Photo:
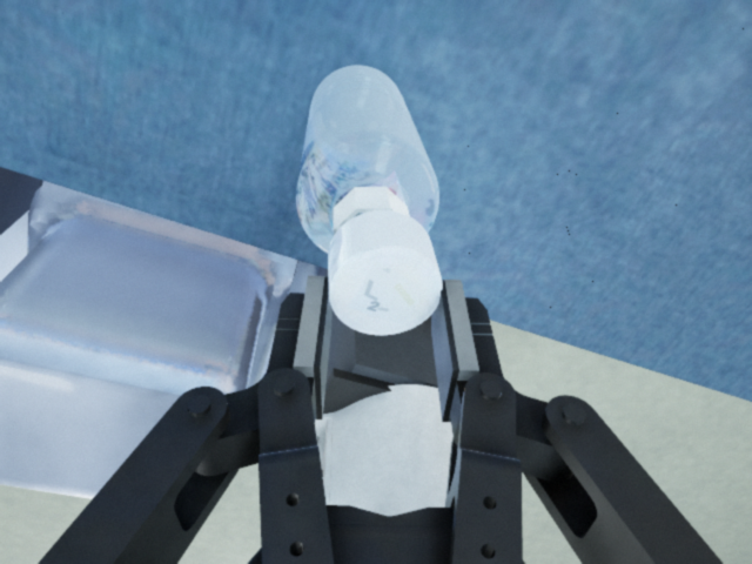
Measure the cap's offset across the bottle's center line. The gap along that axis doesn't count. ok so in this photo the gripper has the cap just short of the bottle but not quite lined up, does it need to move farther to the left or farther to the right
farther to the left
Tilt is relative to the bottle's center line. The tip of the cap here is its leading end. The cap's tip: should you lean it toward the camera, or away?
away
